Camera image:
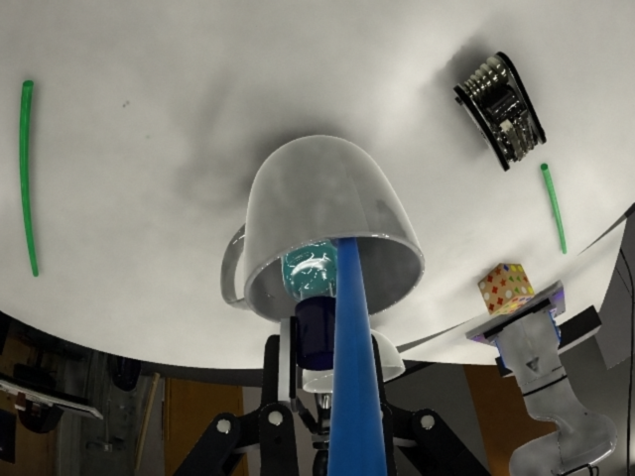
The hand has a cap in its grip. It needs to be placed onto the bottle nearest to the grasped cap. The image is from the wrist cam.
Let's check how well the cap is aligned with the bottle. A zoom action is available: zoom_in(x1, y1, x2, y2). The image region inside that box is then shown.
zoom_in(230, 250, 380, 400)
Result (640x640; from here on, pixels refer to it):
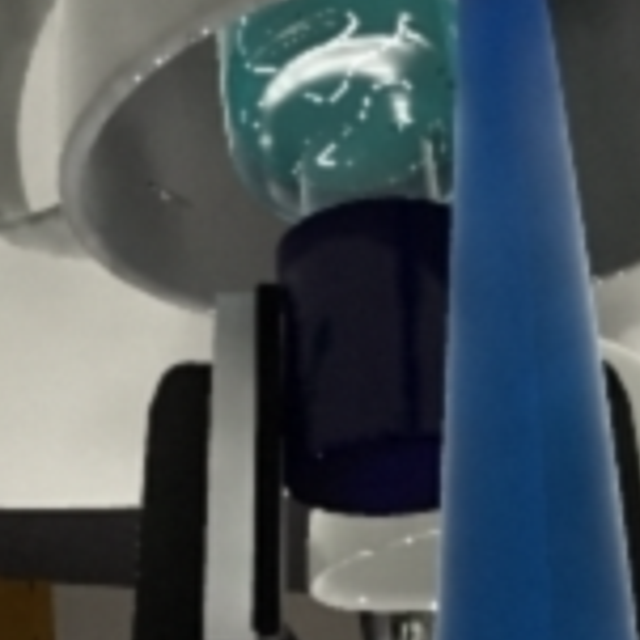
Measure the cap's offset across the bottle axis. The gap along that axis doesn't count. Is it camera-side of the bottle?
Yes.
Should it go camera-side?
No.
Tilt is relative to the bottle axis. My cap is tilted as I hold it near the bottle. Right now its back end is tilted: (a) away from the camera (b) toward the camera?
b
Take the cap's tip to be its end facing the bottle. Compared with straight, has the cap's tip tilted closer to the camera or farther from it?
Farther from the camera.
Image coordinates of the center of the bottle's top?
x=364, y=158
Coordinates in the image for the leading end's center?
x=378, y=250
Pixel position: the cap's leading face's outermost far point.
x=385, y=298
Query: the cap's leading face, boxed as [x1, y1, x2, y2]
[273, 194, 482, 299]
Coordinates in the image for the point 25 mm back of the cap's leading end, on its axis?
x=401, y=468
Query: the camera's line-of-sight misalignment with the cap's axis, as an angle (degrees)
60.1 degrees
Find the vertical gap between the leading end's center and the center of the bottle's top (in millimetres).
13 mm
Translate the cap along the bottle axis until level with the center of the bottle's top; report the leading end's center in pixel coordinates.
x=364, y=149
